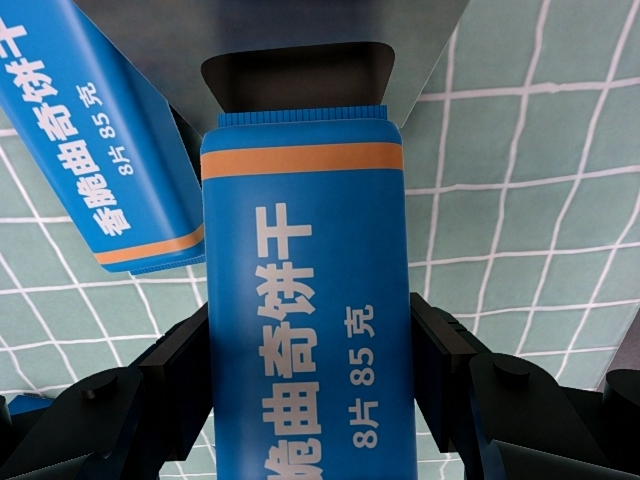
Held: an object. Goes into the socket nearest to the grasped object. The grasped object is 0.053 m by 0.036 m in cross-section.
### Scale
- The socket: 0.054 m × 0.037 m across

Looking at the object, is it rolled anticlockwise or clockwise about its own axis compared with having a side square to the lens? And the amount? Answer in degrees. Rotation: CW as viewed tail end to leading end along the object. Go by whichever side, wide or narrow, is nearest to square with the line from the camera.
anticlockwise, 3°
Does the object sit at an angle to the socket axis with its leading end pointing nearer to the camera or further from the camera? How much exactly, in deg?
nearer, 6°
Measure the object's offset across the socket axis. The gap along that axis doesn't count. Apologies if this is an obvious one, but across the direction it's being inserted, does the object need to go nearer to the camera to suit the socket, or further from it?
further
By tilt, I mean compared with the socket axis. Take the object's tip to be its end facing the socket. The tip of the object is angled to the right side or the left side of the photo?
It is angled to the right side.
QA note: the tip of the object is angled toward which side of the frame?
Right
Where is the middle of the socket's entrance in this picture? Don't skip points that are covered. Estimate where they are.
x=301, y=93
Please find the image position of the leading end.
x=301, y=110
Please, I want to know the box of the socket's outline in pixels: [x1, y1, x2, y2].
[188, 36, 403, 130]
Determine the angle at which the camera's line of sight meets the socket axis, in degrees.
56°
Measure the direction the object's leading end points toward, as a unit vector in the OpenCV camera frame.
[-0.05, -1.00, -0.01]
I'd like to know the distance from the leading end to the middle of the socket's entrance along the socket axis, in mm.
7.8 mm
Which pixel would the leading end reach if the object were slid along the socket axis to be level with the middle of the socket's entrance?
x=300, y=85
